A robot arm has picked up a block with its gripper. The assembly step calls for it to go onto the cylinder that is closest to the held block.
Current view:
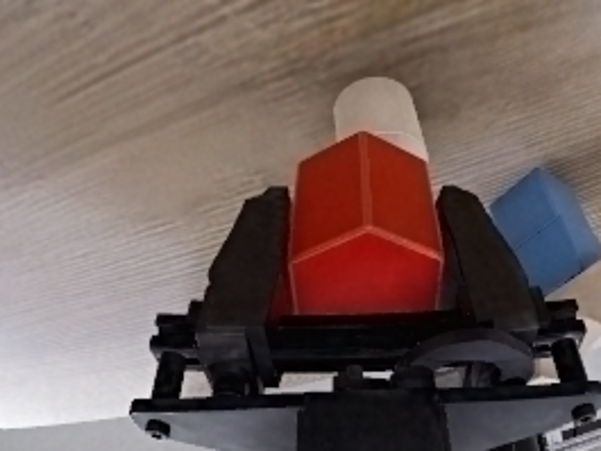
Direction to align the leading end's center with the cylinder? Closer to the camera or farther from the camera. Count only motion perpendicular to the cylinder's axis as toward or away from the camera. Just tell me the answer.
Farther

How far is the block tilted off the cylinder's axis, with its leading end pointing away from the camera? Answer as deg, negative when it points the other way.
7

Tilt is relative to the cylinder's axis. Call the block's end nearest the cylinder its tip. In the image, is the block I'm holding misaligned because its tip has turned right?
Yes

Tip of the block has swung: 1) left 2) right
2

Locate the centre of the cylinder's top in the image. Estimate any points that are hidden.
(384, 166)

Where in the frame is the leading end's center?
(362, 189)

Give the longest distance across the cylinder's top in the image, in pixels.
89 px

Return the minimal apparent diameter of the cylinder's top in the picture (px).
62 px

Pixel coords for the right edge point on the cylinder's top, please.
(428, 158)

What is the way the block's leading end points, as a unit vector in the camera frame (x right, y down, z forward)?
[-0.04, -0.58, 0.81]

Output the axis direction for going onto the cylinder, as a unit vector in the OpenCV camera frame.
[-0.12, -0.67, 0.73]

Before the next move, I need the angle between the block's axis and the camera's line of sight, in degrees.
40°

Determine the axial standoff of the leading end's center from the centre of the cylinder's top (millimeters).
10.5 mm

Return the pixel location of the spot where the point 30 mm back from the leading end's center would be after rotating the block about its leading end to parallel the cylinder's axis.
(374, 269)

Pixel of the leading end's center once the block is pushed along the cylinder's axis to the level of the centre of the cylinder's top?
(358, 165)
